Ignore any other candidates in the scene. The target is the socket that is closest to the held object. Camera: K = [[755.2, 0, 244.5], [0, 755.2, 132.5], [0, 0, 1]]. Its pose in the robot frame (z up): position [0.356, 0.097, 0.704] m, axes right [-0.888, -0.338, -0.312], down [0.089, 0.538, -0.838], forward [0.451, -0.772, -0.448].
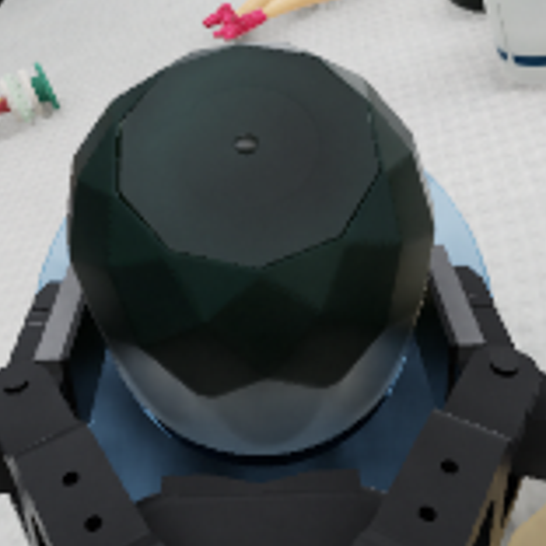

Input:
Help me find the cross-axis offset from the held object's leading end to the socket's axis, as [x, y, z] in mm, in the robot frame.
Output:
[-0.2, 0.7, -0.5]
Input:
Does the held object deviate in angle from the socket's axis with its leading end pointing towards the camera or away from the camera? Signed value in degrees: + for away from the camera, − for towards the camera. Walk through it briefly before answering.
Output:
Leading end at [258, 289]
50 mm back along its center line: [248, 189]
If it were straight, that would be at [249, 214]
The difference has a component of 25.0 px away from the camera
At about 4.9 px/mm, that's 25.0 / 4.9 = 5.1 mm
Its rear end leans asin(5.1 / 50) = 6° that way, so its leading end points towards the camera
Answer: -6
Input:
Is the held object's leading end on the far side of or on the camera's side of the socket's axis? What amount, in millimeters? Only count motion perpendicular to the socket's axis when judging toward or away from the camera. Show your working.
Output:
Leading end at [258, 289], socket at [260, 304]
Gap along the axis ≈ 10.0 mm
Pushed straight in, it lands at [260, 300]
Its miss has a component of 3.2 px away from the camera
Scale that way ≈ 3.84 px/mm
Offset = 3.2 / 3.84 = 0.8 mm
Answer: Far side, 0.8 mm
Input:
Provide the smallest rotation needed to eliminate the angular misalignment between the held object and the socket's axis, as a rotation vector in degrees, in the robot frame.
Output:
[-5, -2, -2]
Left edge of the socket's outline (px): [111, 323]
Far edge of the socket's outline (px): [243, 169]
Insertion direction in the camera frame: [0.05, 0.47, 0.88]
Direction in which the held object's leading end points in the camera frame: [0.05, 0.55, 0.83]
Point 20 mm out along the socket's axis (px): [257, 281]
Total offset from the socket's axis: 0.8 mm
